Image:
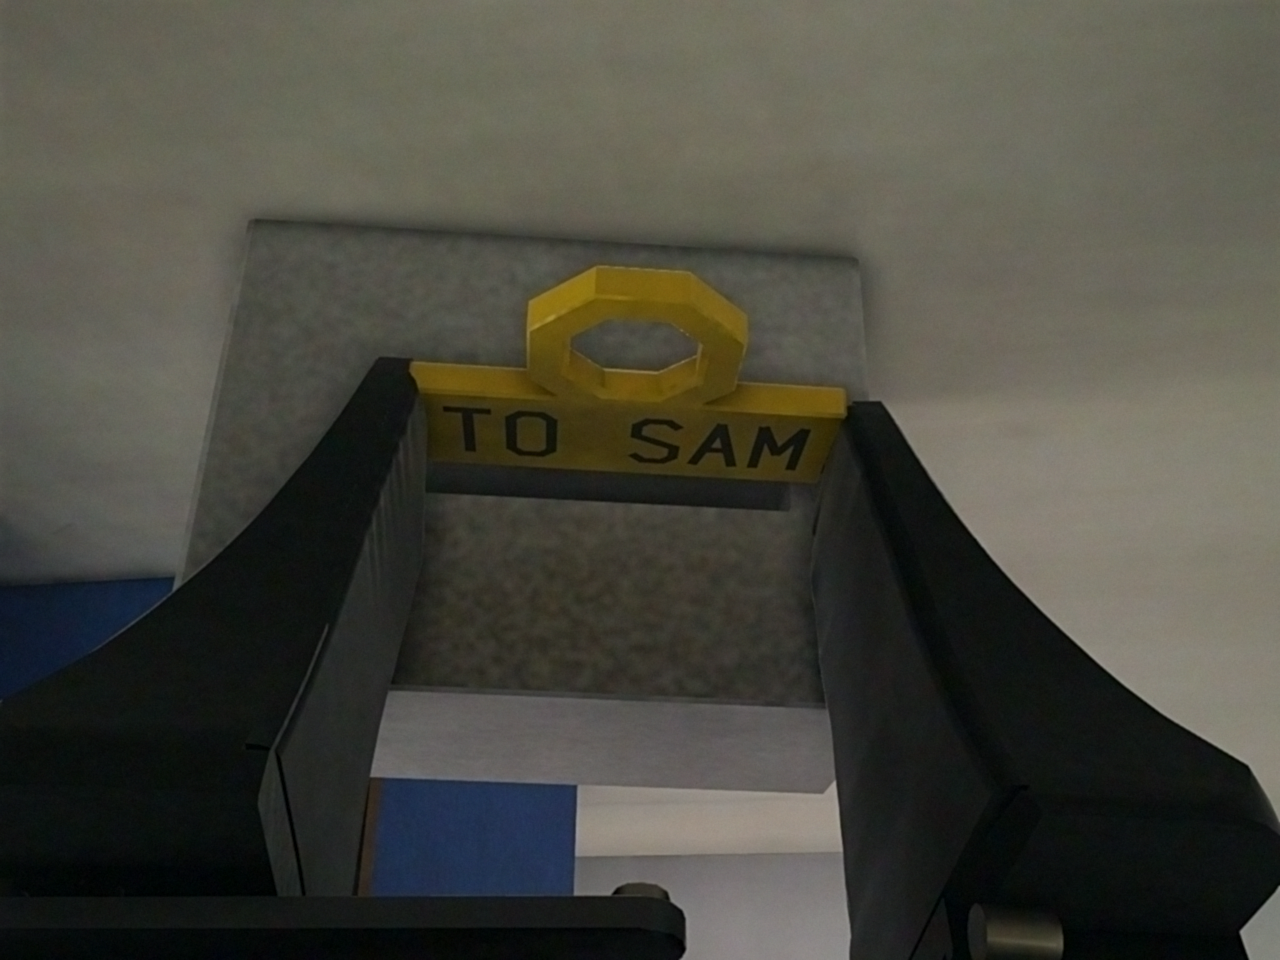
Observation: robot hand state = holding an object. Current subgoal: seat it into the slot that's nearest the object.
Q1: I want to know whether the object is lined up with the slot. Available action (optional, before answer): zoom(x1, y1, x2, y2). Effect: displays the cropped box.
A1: zoom(230, 130, 1020, 920)
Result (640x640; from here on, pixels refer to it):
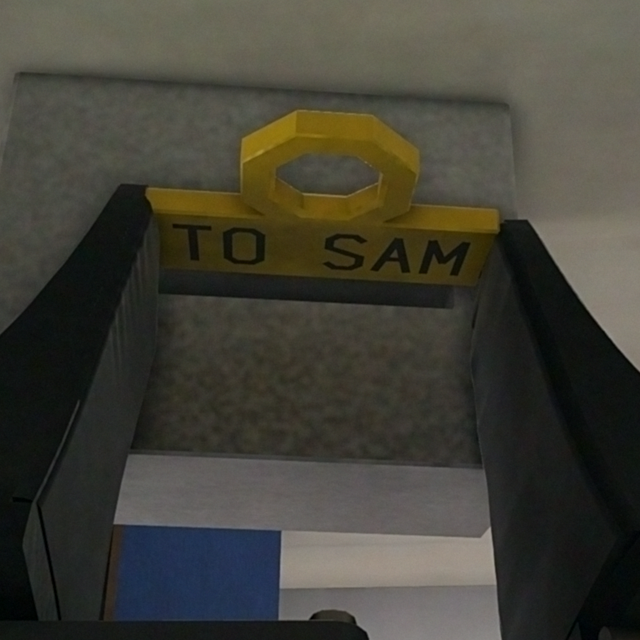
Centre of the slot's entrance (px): (297, 287)
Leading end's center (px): (316, 266)
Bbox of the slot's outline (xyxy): [136, 264, 454, 309]
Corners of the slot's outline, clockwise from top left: (139, 264), (453, 281), (454, 309), (136, 292)
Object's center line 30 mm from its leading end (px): (330, 156)
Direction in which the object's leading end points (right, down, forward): [-0.07, 0.46, 0.89]

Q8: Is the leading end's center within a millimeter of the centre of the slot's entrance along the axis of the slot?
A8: No
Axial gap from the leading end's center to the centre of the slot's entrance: 7.5 mm
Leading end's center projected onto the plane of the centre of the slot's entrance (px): (313, 288)

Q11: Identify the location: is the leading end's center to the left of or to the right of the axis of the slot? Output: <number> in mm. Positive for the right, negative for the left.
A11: 2.6

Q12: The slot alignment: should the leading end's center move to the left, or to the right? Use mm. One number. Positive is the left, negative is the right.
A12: 2.6

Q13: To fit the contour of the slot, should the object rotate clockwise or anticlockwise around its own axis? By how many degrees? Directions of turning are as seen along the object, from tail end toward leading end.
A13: 0°

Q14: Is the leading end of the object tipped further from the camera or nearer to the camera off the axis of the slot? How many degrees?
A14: 0°
